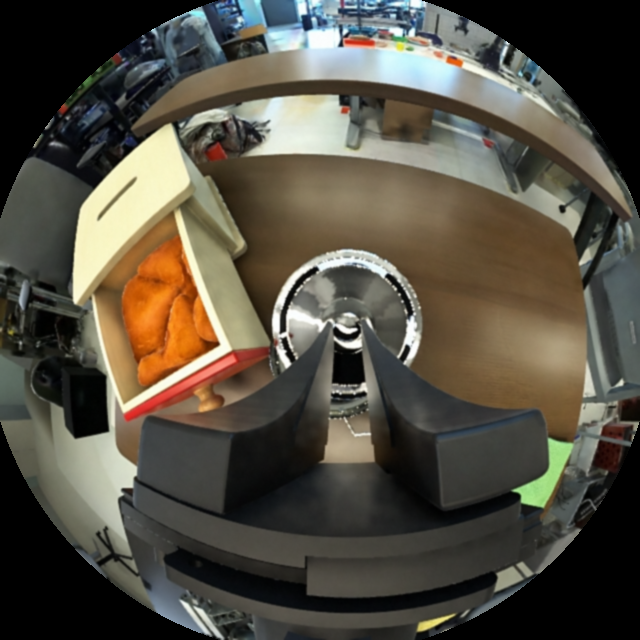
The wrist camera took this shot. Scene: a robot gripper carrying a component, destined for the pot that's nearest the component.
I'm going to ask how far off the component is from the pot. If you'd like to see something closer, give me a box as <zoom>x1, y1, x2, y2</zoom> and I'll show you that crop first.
<zoom>230, 160, 540, 470</zoom>
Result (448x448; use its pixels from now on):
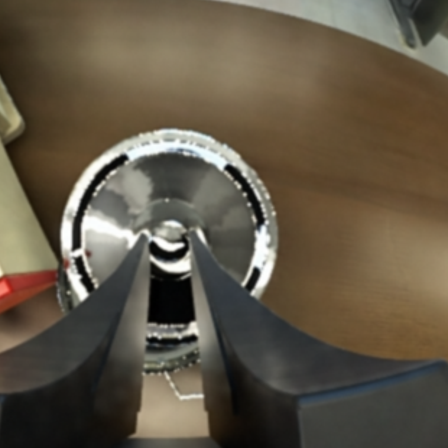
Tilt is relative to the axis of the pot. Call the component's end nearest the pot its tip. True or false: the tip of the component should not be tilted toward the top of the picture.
True
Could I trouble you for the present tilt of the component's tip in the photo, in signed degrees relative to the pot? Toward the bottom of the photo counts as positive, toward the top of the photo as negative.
-13°
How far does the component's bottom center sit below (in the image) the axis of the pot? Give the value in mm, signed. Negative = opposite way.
-15.9
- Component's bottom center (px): [169, 240]
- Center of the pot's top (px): [151, 278]
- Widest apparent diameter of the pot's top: 191 px
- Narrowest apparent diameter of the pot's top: 189 px
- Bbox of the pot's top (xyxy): [56, 184, 247, 374]
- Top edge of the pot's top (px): [150, 183]
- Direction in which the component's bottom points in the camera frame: [0.13, -0.05, 0.99]
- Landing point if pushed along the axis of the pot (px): [168, 247]
